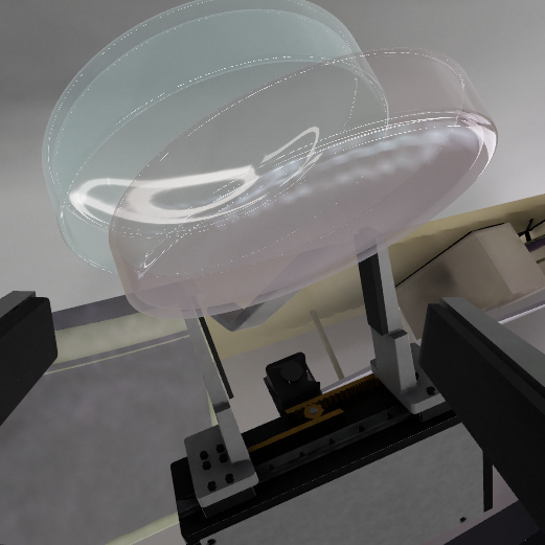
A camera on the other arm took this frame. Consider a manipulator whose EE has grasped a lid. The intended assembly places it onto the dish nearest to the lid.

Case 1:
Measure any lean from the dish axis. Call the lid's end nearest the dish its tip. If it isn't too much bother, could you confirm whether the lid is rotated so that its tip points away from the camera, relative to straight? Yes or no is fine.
No
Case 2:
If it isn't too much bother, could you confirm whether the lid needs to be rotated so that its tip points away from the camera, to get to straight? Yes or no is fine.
Yes
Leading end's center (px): (286, 197)
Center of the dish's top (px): (232, 199)
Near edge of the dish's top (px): (168, 88)
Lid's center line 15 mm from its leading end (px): (306, 241)
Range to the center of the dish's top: 13.4 cm
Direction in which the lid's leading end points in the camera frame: [-0.36, -0.91, 0.22]
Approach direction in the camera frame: [-0.35, -0.89, 0.27]
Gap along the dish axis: 5 mm
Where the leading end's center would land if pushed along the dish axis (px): (280, 182)
